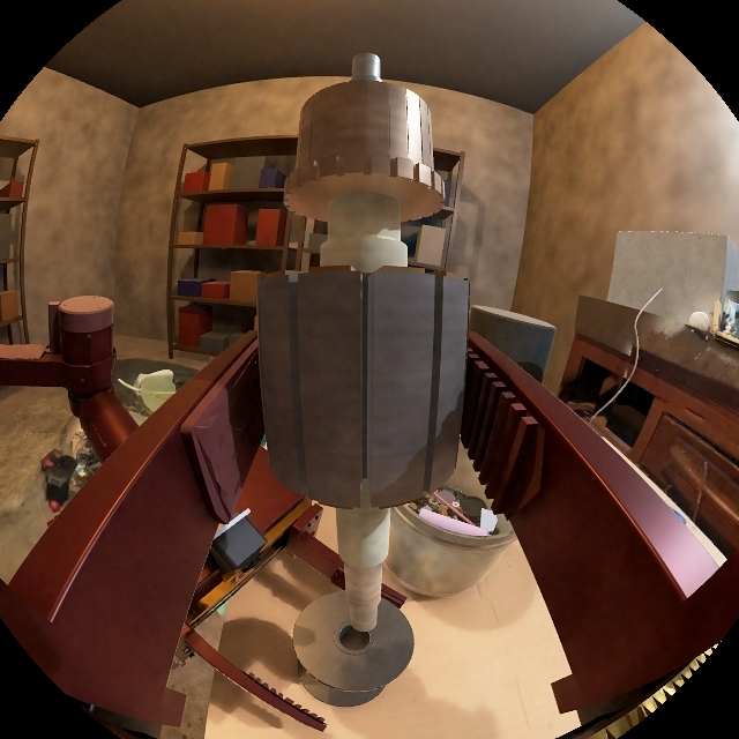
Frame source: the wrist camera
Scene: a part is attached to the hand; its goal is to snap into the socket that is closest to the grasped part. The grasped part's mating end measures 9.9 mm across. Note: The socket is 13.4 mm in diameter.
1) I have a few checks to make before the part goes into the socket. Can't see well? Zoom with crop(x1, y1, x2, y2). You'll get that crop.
crop(310, 570, 430, 690)
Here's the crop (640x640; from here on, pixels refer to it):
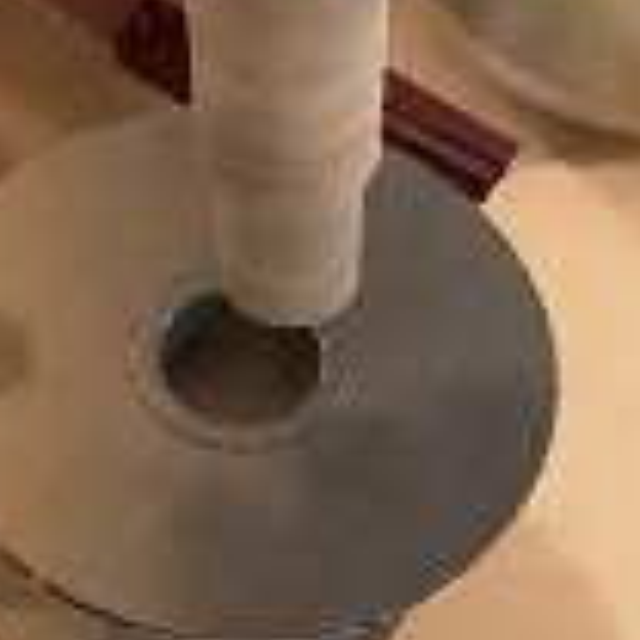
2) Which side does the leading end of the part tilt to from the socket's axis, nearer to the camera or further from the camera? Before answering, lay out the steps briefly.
Leading end at (289, 279)
30 mm back along its center line: (287, 50)
If it were straight, that would be at (351, 100)
The difference has a component of 35.8 px further from the camera
At about 13.06 px/mm, that's 35.8 / 13.06 = 2.7 mm
Its top leans asin(2.7 / 30) = 5° that way, so its leading end points nearer to the camera
=> Nearer
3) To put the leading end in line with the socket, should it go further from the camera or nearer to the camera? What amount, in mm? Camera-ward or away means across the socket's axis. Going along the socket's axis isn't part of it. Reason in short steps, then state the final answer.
Leading end at (289, 279), socket at (240, 356)
Gap along the axis ≈ 24.0 mm
Pushed straight in, it lands at (254, 377)
Its miss has a component of 17.0 px nearer to the camera
Scale that way ≈ 9.88 px/mm
Offset = 17.0 / 9.88 = 1.7 mm
=> Further, 1.7 mm
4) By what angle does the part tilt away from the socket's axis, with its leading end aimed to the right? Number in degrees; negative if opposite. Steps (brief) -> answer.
Leading end at (289, 279)
30 mm back along its center line: (287, 50)
If it were straight, that would be at (351, 100)
The difference has a component of 76.1 px to the left
At about 16.38 px/mm, that's 76.1 / 16.38 = 4.6 mm
Its top leans asin(4.6 / 30) = 9° that way, so its leading end points to the right
=> 9
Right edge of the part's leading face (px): (356, 292)
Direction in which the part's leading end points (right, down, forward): [-0.01, 0.98, 0.21]
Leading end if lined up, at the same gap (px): (273, 255)
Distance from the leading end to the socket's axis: 2.4 mm
